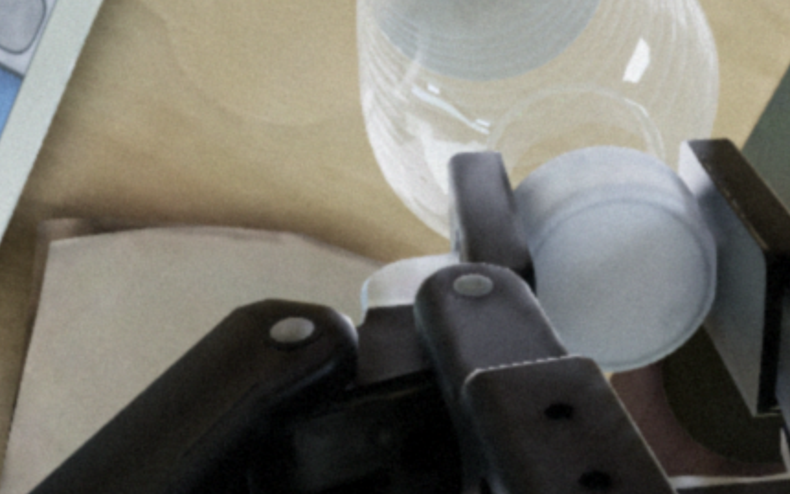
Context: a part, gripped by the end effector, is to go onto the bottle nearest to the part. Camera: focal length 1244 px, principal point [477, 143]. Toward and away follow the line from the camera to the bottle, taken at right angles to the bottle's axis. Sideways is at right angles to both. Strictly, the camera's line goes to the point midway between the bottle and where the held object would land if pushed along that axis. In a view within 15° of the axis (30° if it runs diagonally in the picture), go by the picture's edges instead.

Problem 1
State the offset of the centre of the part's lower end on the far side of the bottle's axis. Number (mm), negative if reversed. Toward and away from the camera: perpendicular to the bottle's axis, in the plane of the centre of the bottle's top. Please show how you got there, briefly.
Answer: Leading end at [597, 242], bottle at [574, 173]
Gap along the axis ≈ 17.9 mm
Pushed straight on, it lands at [574, 188]
Its miss has a component of 13.3 px away from the camera
Scale that way ≈ 6.12 px/mm
Offset = 13.3 / 6.12 = 2.2 mm
Answer: 2.2

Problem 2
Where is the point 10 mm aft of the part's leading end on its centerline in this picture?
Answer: [612, 277]

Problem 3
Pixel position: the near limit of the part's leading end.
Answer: [560, 154]

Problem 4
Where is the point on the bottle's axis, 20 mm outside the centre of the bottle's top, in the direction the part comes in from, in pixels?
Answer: [600, 234]

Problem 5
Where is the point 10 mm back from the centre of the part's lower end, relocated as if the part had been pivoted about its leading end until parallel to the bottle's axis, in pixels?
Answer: [612, 278]
